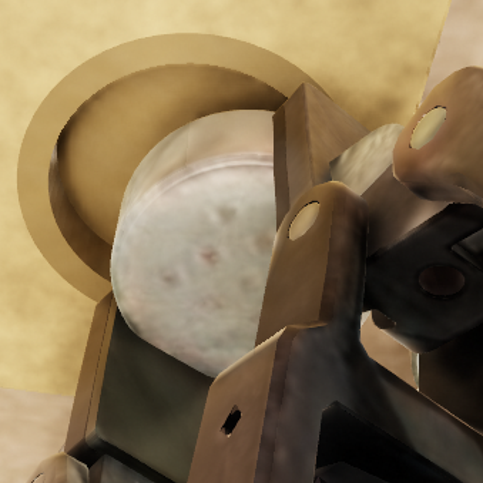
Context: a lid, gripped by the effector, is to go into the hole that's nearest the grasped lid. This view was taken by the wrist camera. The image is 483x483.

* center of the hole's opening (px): (190, 191)
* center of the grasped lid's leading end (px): (246, 221)
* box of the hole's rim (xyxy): [48, 64, 330, 302]
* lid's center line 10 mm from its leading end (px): (247, 256)
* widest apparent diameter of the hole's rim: 283 px
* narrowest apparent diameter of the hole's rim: 239 px
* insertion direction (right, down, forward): [-0.05, -0.53, 0.85]
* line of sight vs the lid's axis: 32 degrees
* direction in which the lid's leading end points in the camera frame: [-0.05, -0.48, 0.88]
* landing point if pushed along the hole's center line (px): (246, 205)

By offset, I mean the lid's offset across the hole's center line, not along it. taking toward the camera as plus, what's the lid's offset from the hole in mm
-2.4 mm

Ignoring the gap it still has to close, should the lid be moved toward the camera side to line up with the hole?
Yes

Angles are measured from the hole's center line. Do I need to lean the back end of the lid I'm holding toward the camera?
No.

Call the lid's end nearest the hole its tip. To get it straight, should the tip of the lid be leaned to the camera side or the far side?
Lean it 3° to the camera side.
